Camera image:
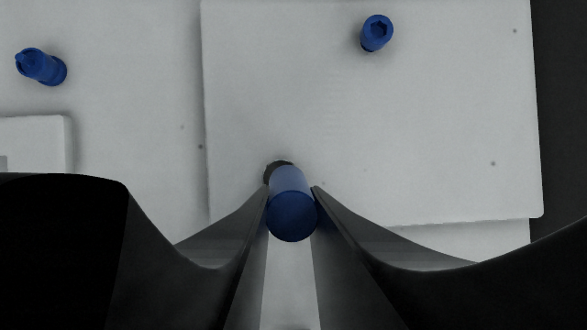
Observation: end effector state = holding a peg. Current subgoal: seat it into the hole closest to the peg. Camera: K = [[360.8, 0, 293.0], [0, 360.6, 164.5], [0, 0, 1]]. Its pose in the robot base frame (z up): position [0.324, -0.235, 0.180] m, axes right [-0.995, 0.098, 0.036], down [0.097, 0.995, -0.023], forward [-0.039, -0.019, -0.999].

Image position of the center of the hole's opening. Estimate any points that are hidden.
(280, 178)
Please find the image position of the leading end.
(287, 182)
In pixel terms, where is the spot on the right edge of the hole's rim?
(299, 178)
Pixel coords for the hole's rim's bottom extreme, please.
(280, 197)
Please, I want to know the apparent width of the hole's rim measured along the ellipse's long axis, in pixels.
38 px
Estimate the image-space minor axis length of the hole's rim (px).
38 px
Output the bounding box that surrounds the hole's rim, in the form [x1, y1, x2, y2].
[262, 159, 299, 197]
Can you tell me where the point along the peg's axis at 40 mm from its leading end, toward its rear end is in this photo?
(290, 208)
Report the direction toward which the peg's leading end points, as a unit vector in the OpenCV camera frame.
[-0.04, -0.15, 0.99]
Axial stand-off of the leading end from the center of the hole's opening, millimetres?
Can't tell exactly from nearly end-on: roughly 0 to 11 mm. A look from the side would settle it.
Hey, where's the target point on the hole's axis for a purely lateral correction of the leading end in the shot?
(280, 178)
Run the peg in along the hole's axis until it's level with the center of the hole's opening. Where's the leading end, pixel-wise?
(287, 182)
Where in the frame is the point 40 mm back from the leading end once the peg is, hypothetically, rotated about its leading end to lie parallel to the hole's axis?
(290, 186)
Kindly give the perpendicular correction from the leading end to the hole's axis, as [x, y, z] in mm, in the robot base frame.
[2.7, -2.2, 0.0]
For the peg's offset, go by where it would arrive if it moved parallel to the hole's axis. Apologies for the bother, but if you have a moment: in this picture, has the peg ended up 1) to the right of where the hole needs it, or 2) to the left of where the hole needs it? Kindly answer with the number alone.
1
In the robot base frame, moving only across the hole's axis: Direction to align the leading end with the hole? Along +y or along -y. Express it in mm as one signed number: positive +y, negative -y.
-2
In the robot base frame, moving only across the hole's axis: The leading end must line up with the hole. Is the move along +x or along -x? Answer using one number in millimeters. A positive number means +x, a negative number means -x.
3
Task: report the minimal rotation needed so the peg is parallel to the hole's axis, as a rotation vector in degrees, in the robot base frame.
[10, -1, 0]
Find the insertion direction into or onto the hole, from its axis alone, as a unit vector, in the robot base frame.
[0.00, 0.00, -1.00]
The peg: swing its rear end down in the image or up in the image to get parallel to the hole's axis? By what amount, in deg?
Up, 10.1°
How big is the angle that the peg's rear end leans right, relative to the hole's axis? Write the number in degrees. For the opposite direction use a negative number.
0.4
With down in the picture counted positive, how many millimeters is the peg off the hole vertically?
2 mm
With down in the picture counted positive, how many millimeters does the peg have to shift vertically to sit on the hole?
-2 mm
